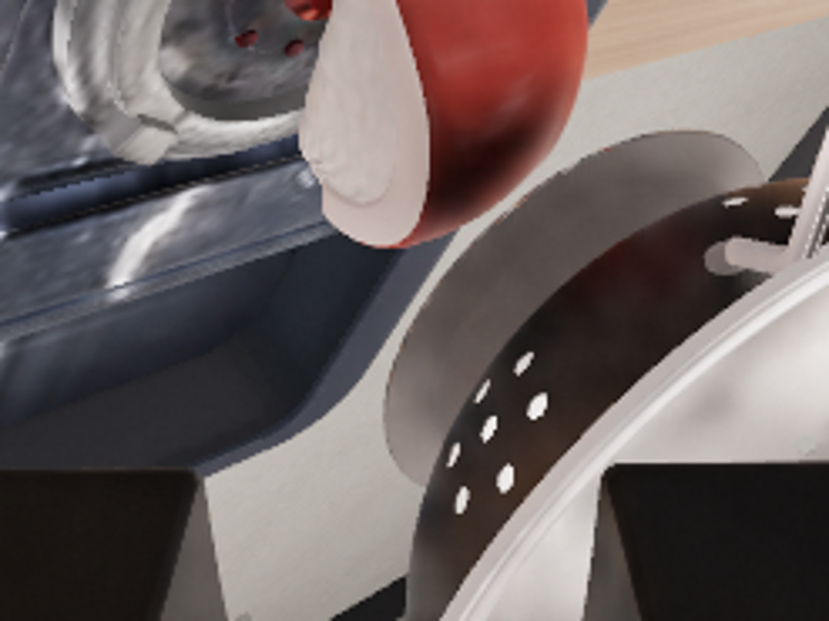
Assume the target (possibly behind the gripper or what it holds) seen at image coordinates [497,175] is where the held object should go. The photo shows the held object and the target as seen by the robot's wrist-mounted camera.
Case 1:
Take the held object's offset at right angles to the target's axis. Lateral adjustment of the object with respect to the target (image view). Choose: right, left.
Right

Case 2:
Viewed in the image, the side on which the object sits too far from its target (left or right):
Left

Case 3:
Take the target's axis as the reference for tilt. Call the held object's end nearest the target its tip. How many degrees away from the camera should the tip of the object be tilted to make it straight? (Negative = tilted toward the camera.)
-16°

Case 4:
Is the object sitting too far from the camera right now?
Yes

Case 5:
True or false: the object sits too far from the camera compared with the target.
True

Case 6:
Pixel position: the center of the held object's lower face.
(584, 316)

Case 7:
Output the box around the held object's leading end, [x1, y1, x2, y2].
[380, 126, 763, 489]

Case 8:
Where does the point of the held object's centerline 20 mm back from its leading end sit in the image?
(681, 431)

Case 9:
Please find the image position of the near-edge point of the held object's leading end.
(494, 212)

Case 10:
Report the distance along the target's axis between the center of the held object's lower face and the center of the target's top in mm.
20.1 mm

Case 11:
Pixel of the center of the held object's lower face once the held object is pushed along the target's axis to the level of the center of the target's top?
(490, 203)
